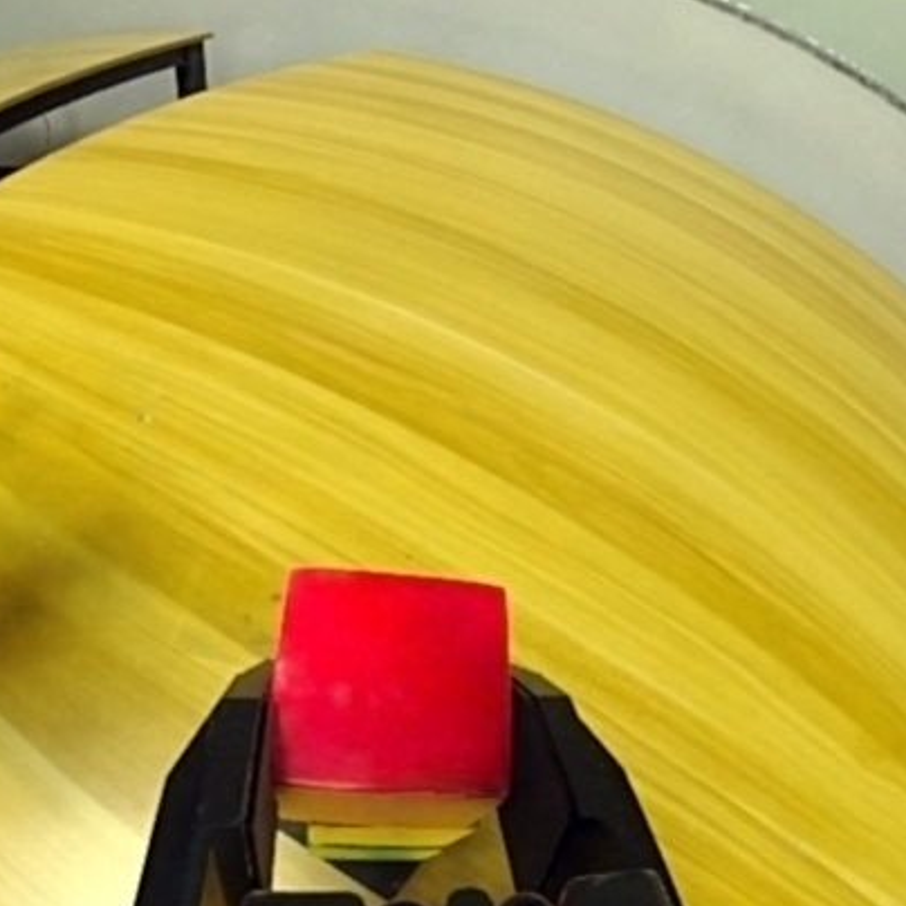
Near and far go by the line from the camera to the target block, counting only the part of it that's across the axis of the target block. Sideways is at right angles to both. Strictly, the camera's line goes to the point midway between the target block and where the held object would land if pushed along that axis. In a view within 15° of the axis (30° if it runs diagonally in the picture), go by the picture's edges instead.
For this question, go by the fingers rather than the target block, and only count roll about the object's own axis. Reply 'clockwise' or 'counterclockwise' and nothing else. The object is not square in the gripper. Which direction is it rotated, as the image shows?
clockwise
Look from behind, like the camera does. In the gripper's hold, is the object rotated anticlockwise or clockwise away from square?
It's rotated clockwise by 5 degrees.
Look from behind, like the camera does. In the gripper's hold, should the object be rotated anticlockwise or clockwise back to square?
It should be rotated anticlockwise by 5 degrees.
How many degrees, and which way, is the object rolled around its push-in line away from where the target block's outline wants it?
4° clockwise.
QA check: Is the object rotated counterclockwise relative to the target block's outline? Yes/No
No
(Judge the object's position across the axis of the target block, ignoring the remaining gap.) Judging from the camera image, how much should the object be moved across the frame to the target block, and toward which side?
4.6 mm toward the right
